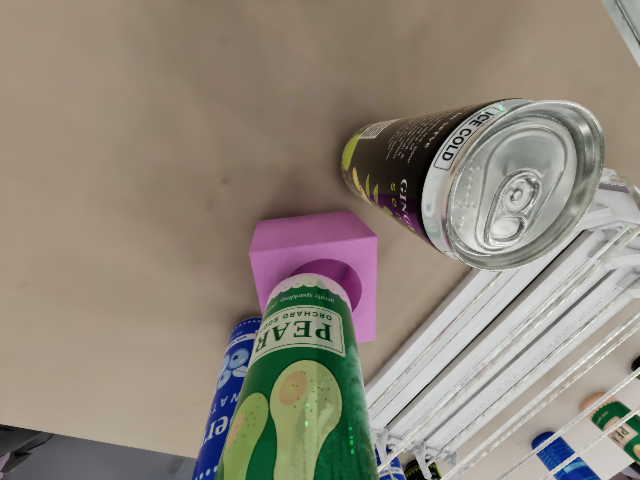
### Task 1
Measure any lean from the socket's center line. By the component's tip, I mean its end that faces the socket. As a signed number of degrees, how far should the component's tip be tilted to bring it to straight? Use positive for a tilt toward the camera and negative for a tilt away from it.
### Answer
-2°
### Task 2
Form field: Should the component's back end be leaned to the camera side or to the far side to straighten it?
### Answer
The back end should be leaned 2° to the camera side.
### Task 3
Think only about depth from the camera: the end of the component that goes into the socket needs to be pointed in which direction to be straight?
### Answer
Away from the camera
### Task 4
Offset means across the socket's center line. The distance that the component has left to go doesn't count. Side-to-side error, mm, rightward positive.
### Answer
-9.8 mm
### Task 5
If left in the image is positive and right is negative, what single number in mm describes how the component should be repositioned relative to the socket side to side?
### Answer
-9.8 mm
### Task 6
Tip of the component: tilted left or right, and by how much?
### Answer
Right by 9°
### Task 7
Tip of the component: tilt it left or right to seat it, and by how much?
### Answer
Left by 9°
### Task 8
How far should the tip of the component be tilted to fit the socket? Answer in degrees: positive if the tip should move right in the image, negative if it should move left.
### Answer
-9°
